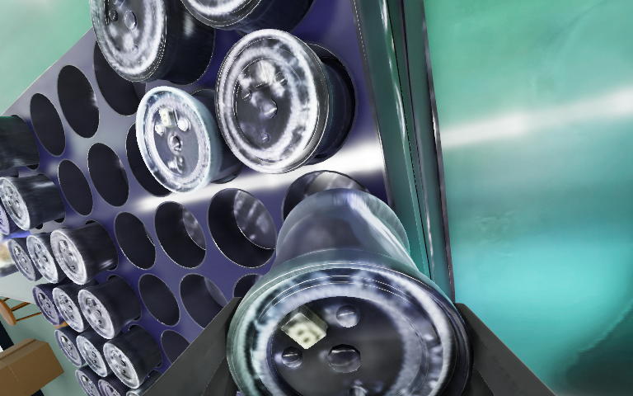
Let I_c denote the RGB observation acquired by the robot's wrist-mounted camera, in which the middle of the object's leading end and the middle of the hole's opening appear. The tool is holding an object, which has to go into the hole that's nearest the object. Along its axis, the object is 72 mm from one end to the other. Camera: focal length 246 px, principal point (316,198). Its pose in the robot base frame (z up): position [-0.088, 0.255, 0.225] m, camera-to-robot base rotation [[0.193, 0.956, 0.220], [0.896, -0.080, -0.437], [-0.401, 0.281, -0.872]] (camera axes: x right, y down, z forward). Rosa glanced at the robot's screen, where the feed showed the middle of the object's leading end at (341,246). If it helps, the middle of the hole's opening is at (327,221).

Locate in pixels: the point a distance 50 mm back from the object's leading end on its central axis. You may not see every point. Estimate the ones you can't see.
(343,312)
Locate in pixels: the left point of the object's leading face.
(280,244)
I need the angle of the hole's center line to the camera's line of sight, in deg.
31°
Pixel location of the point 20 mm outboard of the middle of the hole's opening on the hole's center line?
(316,233)
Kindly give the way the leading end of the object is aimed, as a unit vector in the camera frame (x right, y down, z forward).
[0.08, -0.30, 0.95]
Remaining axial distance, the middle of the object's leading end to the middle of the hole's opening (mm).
31 mm
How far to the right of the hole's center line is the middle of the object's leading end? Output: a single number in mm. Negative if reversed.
+20
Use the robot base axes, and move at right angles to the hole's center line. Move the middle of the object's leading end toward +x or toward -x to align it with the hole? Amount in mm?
-x, 4 mm
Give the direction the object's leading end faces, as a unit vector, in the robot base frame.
[-0.07, -0.32, -0.95]
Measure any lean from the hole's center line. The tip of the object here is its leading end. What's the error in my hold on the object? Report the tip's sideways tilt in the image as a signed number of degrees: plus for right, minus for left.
-19°
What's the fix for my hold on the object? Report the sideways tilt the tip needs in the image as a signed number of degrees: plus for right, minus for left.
19°
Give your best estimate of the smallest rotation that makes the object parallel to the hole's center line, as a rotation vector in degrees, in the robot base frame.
[19, -4, 0]
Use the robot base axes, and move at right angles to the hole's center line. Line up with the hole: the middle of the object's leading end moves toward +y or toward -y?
-y
